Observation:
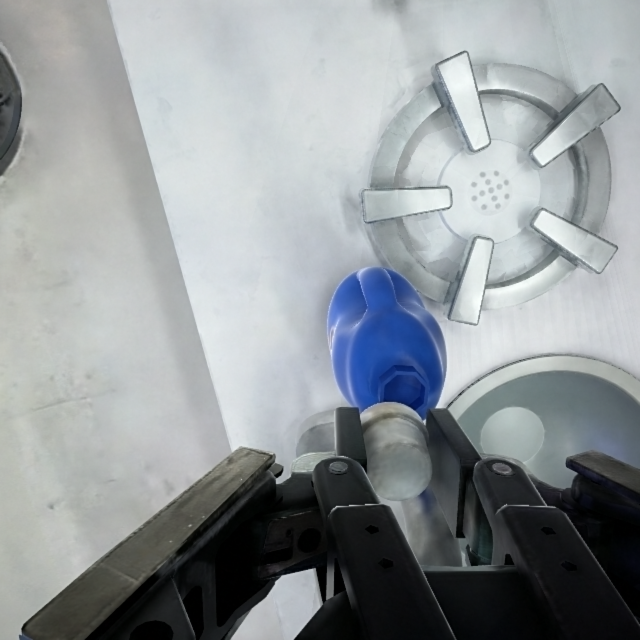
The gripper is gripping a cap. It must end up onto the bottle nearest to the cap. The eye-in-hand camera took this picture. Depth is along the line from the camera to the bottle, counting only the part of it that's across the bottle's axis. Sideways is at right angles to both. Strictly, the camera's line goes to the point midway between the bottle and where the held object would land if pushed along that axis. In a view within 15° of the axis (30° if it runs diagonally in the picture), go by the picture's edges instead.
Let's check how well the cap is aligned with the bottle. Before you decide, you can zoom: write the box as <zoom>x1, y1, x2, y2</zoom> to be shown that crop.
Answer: <zoom>330, 340, 490, 500</zoom>
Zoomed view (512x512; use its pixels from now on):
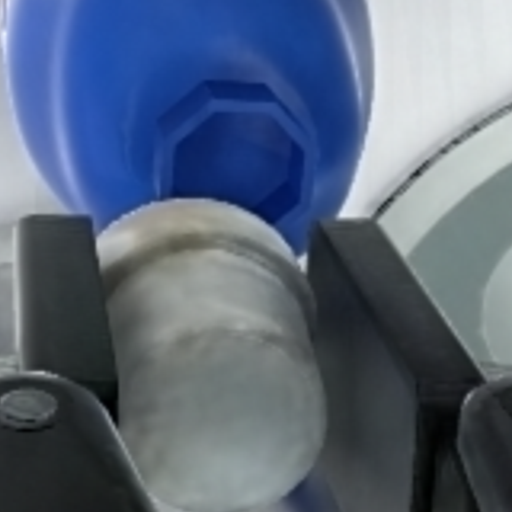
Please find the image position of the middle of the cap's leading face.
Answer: (185, 309)
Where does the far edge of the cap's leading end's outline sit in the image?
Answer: (225, 412)
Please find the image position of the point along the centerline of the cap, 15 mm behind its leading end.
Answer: (207, 378)
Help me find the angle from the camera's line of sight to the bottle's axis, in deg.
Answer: 23°
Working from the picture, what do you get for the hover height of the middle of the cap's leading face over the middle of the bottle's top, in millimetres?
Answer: 31 mm
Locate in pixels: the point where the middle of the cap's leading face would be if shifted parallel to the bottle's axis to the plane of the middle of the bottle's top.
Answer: (151, 196)
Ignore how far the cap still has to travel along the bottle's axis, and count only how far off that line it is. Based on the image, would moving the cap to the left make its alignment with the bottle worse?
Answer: Yes
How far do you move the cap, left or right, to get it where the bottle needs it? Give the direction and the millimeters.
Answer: 11 mm right
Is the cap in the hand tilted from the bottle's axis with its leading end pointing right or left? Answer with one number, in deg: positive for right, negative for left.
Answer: 0
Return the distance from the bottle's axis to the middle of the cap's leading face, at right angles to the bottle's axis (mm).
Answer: 11 mm
